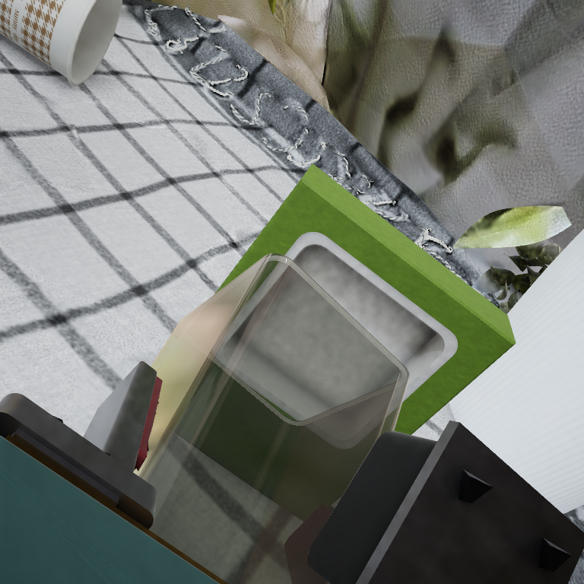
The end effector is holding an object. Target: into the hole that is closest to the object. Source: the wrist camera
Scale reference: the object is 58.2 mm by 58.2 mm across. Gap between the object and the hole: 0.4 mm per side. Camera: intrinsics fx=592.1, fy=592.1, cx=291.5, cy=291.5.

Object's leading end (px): (287, 349)
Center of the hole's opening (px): (329, 349)
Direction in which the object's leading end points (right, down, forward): [0.32, -0.63, 0.70]
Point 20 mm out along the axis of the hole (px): (320, 380)
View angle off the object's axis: 51 degrees
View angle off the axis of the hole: 31 degrees
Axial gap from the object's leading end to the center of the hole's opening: 19.7 mm
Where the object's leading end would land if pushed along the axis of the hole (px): (299, 321)
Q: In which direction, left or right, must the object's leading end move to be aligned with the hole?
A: Right
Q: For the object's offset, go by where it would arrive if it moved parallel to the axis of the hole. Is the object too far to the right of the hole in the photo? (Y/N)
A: N
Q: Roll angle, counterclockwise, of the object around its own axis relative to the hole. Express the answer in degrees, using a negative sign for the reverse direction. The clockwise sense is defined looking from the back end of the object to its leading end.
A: -10
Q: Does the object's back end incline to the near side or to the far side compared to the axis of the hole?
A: Far side
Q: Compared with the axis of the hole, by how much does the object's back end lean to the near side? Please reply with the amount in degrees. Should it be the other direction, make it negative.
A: -18
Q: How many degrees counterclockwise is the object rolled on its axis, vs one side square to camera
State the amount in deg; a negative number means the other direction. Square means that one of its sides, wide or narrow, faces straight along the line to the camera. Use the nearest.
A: -25
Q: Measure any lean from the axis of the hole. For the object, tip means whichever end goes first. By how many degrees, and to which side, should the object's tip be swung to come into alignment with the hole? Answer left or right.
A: 4 degrees, left
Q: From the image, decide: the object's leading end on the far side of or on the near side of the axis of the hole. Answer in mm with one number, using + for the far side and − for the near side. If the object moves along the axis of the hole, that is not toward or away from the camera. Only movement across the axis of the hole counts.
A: -7.1
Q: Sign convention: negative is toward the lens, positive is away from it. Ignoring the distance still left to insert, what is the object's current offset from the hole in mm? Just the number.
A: -7.1
